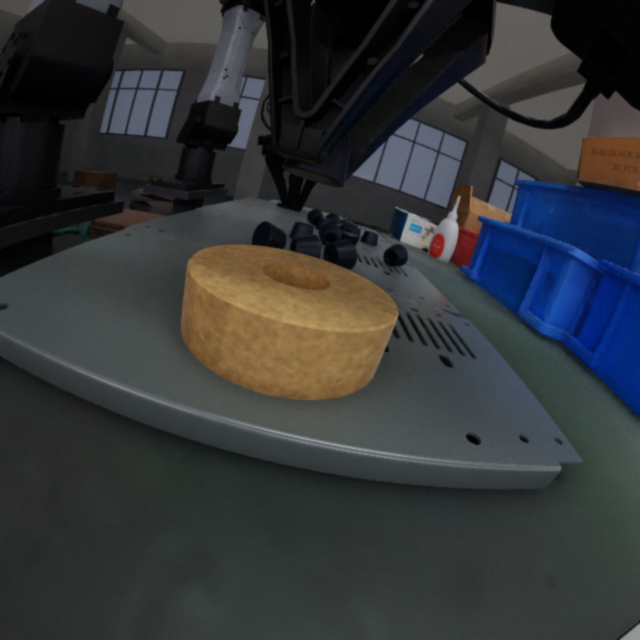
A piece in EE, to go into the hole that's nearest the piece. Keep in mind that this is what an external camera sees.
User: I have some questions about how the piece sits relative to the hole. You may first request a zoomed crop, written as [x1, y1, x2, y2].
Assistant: [190, 120, 400, 330]
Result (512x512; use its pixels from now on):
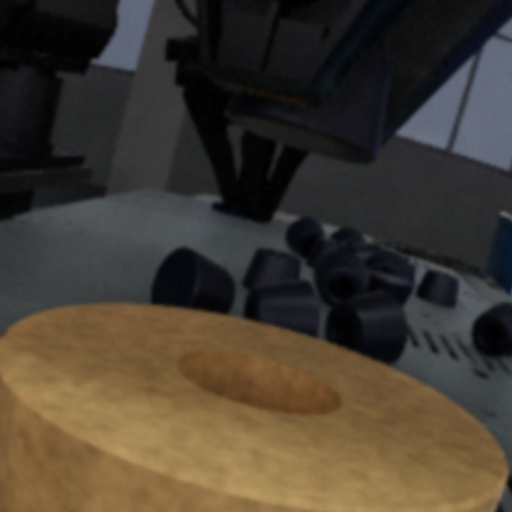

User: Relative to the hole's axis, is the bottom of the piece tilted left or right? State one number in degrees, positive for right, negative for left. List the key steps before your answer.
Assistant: Bottom at (299, 140)
10 mm back along its center line: (326, 62)
If it were straight, that would be at (322, 59)
The difference has a component of 4.3 px right
At about 8.73 px/mm, that's 4.3 / 8.73 = 0.5 mm
Its rear end leans asin(0.5 / 10) = 3° that way, so its bottom points left
=> -3

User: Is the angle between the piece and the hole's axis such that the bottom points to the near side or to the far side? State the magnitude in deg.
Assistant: near side, 7°

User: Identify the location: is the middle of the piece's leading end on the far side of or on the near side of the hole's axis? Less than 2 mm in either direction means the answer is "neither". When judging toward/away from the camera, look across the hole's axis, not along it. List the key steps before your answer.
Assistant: Bottom at (299, 140), hole at (259, 380)
Gap along the axis ≈ 27.6 mm
Pushed straight in, it lands at (240, 360)
Its miss has a component of 14.9 px to the far side
Scale that way ≈ 2.35 px/mm
Offset = 14.9 / 2.35 = 6.3 mm
=> far side
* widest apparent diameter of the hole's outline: 170 px
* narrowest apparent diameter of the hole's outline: 50 px
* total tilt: 7°
